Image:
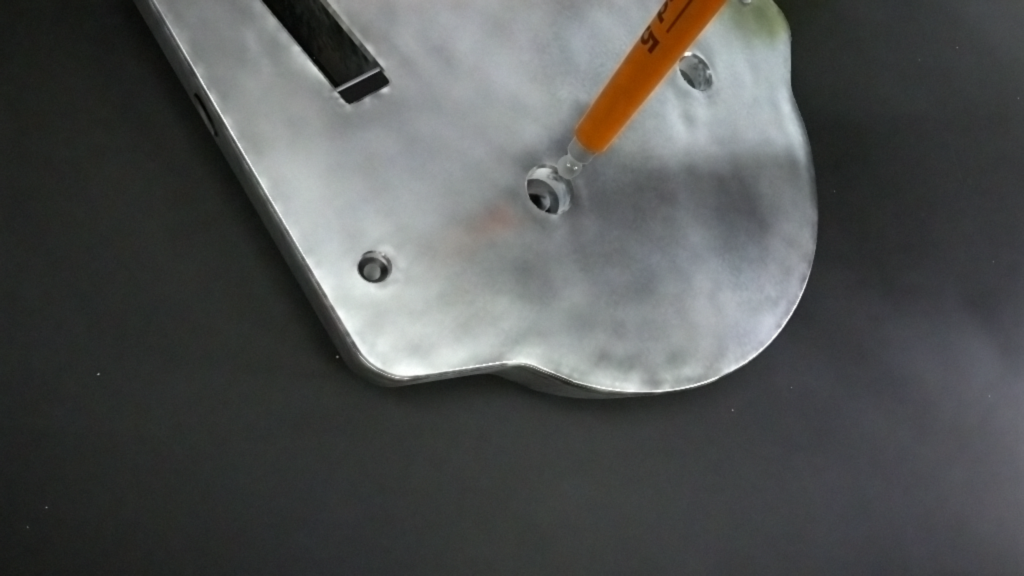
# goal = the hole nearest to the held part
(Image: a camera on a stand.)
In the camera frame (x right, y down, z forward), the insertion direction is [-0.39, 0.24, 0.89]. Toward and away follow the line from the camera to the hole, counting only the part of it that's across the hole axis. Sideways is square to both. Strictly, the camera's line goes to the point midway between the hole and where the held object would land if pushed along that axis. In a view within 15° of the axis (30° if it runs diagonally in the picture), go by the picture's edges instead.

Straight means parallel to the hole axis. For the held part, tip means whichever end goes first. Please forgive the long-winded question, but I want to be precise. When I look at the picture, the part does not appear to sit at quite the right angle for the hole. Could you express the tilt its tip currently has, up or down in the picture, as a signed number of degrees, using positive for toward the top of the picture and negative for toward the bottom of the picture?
-8°
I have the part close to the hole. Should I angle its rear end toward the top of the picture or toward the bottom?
Bottom
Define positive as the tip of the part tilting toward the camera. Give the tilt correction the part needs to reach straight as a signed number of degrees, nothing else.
-9
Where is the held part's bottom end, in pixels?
(565, 172)
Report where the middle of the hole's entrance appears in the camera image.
(550, 189)
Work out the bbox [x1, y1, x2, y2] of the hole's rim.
[527, 166, 571, 212]
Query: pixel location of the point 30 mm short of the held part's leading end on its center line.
(644, 68)
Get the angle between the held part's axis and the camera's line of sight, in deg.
49°
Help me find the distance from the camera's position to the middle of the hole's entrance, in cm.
12.3 cm
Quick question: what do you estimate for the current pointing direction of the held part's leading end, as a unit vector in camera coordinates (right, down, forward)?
[-0.39, 0.43, 0.82]
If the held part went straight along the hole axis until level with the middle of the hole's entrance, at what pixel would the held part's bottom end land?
(549, 186)
